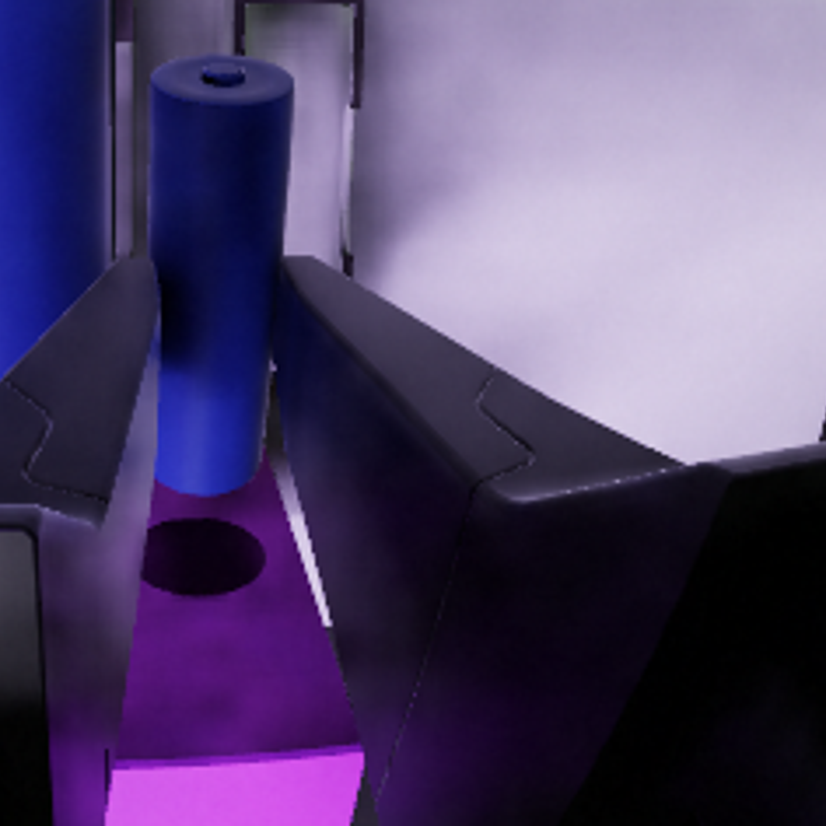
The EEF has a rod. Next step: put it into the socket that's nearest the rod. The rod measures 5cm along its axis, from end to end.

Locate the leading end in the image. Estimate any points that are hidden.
[202, 458]

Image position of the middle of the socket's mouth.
[197, 554]

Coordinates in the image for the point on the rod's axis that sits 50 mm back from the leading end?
[223, 72]

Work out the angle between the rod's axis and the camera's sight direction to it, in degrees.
48.1°

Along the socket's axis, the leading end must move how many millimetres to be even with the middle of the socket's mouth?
20.1 mm

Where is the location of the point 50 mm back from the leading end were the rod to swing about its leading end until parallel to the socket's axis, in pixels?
[209, 49]

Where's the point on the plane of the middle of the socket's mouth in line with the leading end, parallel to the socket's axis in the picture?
[196, 586]

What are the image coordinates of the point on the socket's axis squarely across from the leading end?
[202, 429]

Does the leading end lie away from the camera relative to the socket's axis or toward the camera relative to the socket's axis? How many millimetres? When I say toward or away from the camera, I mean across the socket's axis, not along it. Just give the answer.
Toward, 7.5 mm

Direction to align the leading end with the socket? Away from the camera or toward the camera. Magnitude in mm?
Away, 7.5 mm

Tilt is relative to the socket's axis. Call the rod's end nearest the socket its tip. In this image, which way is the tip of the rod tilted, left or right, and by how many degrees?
Left, 1.5 degrees

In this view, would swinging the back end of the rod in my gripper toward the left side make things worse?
No

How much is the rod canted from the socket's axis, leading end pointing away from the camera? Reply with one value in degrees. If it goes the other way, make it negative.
12.1

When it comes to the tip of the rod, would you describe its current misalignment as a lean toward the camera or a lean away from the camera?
Away

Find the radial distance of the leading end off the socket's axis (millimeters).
7.5 mm
